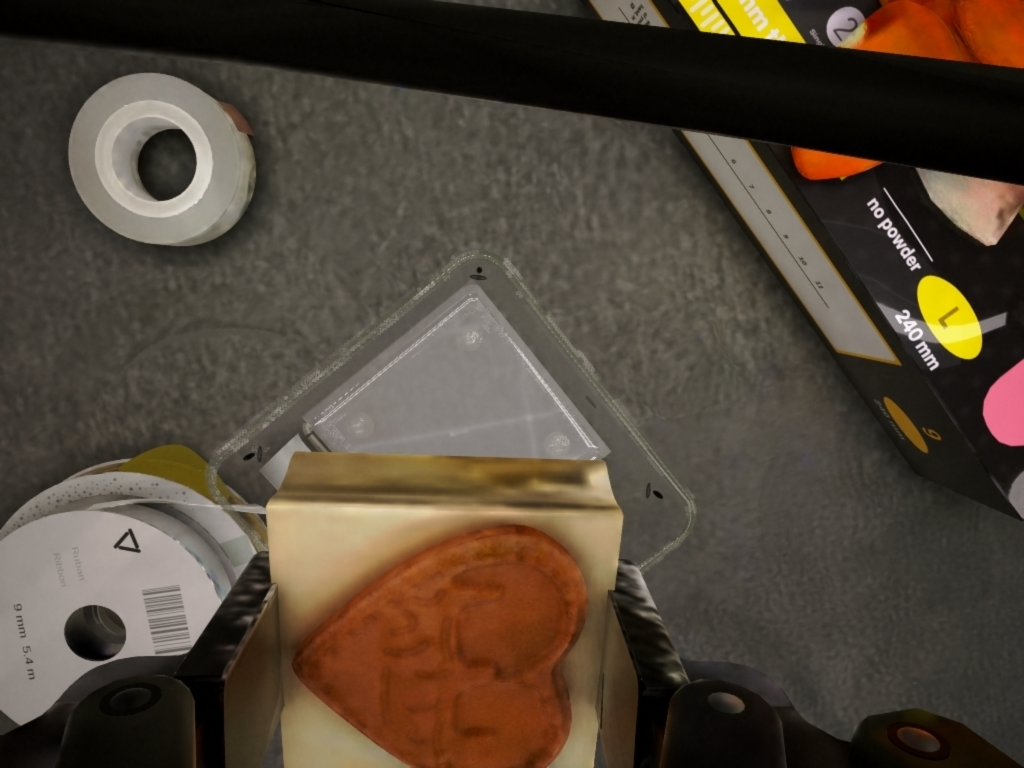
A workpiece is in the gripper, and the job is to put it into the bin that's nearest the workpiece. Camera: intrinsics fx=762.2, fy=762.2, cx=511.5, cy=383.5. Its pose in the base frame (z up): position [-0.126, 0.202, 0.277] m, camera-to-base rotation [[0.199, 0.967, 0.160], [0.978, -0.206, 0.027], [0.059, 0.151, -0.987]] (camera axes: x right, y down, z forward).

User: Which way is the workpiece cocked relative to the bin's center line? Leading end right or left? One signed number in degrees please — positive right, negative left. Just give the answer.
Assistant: 0
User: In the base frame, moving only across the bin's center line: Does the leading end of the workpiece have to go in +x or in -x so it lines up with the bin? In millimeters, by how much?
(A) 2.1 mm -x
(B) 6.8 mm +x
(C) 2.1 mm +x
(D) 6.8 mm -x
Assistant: B
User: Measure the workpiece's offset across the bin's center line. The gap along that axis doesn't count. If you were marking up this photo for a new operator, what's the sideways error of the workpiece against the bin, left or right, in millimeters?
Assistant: Left, 1.2 mm
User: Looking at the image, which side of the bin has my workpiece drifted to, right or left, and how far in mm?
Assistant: Left, 1.2 mm
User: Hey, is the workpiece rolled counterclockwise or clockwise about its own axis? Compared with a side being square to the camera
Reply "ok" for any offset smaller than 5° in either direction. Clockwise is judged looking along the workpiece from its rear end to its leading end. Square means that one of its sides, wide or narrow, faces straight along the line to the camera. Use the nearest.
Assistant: ok
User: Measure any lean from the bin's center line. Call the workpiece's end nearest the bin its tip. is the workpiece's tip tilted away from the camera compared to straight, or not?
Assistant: no
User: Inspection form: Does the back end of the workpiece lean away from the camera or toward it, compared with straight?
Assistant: The back end leans 12° away from the camera.
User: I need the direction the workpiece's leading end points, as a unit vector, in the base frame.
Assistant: [-0.20, 0.06, -0.98]
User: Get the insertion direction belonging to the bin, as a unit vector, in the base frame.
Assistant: [0.00, 0.00, -1.00]
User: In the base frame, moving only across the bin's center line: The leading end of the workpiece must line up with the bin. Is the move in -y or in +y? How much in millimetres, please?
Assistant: -y, 0.6 mm
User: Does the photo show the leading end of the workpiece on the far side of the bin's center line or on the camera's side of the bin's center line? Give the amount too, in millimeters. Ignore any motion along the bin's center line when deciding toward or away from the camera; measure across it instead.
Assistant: Camera's side, 6.8 mm
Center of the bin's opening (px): (457, 498)
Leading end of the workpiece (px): (447, 585)
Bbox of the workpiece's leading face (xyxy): [293, 450, 605, 701]
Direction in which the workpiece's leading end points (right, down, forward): [-0.04, -0.36, 0.93]
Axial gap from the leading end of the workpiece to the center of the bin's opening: 73.1 mm
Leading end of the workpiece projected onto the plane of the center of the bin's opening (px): (454, 473)
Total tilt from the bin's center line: 12°
